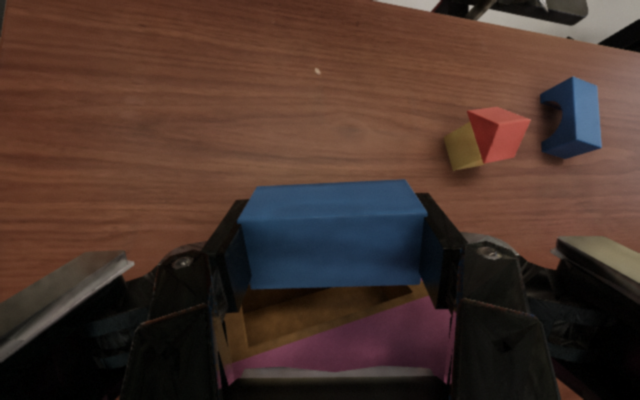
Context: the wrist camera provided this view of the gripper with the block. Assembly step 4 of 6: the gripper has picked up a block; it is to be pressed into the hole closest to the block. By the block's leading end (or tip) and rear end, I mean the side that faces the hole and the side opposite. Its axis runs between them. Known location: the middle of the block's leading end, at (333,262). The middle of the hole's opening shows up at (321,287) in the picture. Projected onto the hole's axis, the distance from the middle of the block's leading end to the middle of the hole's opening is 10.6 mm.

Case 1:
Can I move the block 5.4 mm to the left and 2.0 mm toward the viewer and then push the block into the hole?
No. Turn the block 22 degrees anticlockwise, as seen from its rear end. Then make that move, and guide it straight in.
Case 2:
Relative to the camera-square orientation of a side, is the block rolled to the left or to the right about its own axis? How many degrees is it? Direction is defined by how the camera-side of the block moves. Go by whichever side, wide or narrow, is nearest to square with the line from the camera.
left, 1 degree
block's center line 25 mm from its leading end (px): (330,205)
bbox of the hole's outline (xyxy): [236, 247, 413, 348]
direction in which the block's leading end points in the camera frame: [0.06, 0.90, 0.42]
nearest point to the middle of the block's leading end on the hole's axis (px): (320,266)
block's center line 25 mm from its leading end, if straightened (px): (331,205)
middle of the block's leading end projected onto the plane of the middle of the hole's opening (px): (334,283)
